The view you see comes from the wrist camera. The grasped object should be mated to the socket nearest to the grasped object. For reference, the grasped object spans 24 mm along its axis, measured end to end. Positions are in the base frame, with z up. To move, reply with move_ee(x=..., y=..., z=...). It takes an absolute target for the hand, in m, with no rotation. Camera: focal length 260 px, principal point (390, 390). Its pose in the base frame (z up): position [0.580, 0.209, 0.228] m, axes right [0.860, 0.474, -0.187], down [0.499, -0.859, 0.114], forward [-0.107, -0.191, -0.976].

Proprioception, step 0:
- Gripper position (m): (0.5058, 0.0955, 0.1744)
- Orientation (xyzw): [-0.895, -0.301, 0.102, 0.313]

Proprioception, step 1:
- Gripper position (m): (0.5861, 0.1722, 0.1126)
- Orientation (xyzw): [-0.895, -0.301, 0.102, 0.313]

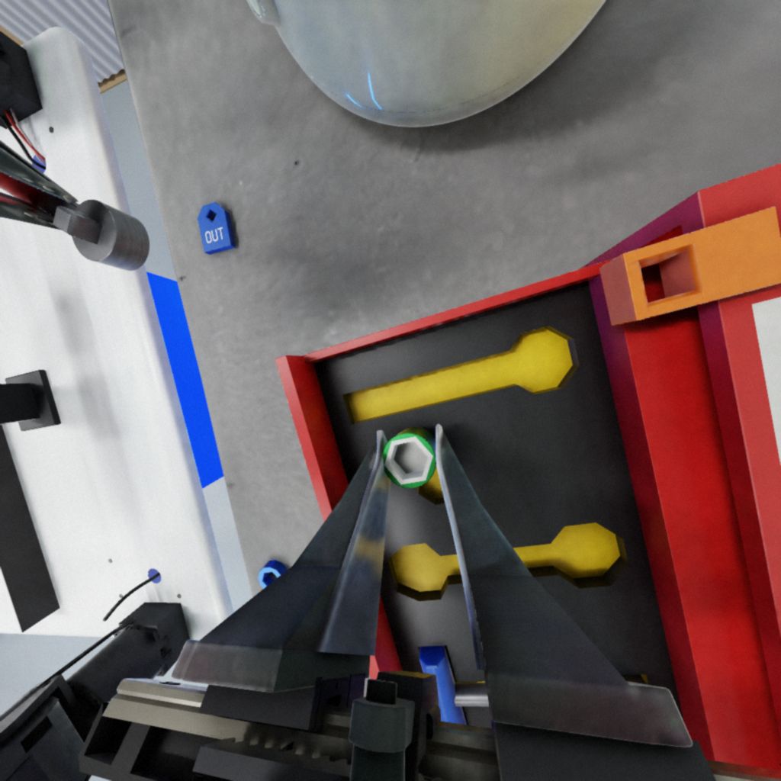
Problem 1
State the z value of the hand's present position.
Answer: 0.1126 m
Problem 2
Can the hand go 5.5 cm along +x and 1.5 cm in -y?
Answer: move_ee(x=0.6411, y=0.1572, z=0.1126)
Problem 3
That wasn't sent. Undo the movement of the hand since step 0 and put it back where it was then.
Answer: move_ee(x=0.5058, y=0.0955, z=0.1744)
